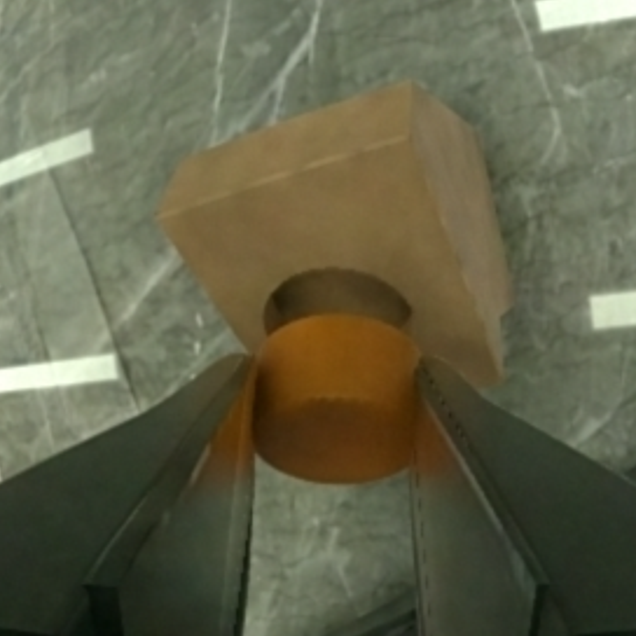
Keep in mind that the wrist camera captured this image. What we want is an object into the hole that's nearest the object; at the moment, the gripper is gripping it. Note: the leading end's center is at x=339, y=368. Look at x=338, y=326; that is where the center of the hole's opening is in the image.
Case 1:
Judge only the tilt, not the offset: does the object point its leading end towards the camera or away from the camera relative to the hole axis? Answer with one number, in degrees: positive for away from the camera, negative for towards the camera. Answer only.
-5
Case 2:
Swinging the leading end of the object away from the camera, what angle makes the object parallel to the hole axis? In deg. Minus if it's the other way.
5
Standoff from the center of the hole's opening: 16.2 mm
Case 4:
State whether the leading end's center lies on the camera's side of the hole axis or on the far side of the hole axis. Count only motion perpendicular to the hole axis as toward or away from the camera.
Camera's side
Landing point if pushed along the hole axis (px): x=348, y=304
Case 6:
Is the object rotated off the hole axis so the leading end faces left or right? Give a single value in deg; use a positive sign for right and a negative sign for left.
-5
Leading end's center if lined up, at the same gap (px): x=329, y=391
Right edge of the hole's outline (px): x=414, y=337
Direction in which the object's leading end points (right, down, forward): [0.05, -0.80, 0.60]
